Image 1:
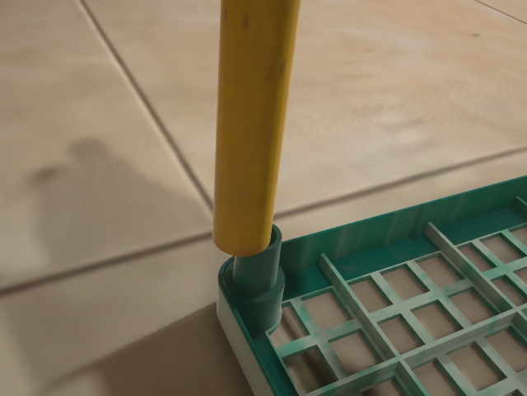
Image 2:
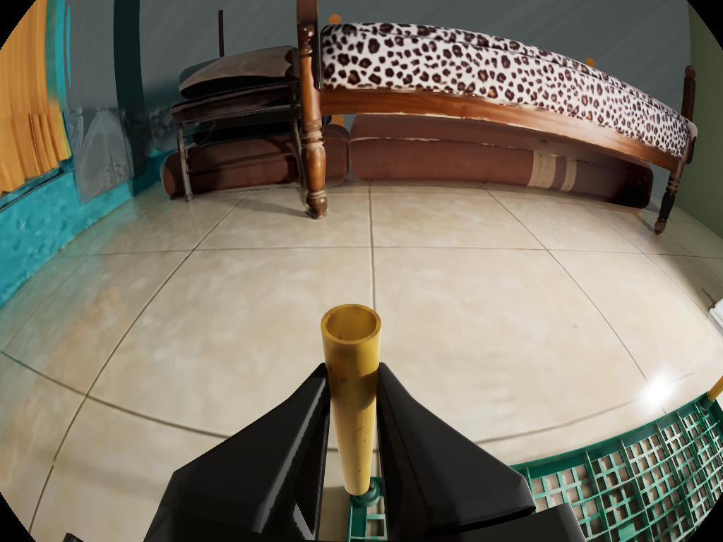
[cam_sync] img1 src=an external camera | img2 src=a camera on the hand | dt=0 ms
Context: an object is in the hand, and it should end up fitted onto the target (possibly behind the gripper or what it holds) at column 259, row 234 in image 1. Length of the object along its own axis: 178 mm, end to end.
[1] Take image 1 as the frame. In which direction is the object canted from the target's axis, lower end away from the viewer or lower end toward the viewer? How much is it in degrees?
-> 2° toward
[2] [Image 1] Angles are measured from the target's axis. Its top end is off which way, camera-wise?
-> Away from the camera.
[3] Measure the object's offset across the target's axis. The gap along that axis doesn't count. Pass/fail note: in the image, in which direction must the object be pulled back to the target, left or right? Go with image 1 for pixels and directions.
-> Right
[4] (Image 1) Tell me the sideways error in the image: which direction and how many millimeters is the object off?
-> Left, 6.2 mm
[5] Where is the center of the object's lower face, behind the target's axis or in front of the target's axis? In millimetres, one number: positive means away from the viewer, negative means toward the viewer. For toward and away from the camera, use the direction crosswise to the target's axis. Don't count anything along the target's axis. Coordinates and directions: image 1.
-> -4.3
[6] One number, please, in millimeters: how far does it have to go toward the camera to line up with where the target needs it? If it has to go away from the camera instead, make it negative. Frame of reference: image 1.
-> -4.3 mm
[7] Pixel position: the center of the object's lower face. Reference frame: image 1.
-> [241, 236]
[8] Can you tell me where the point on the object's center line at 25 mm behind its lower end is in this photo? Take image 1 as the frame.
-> [246, 175]
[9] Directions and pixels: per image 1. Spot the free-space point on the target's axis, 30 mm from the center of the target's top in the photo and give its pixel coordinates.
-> [268, 164]
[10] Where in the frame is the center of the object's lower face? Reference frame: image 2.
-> [356, 484]
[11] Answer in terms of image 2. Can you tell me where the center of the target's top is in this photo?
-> [366, 484]
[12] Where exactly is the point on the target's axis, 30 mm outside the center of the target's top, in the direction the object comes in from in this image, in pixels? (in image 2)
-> [366, 475]
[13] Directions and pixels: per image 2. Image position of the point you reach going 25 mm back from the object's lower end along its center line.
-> [356, 475]
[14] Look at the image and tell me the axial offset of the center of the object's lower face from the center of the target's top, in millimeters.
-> 2.5
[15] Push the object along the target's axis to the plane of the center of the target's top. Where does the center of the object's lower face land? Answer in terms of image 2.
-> [356, 485]
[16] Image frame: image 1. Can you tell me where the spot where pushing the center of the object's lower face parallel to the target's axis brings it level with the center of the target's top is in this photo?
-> [240, 241]
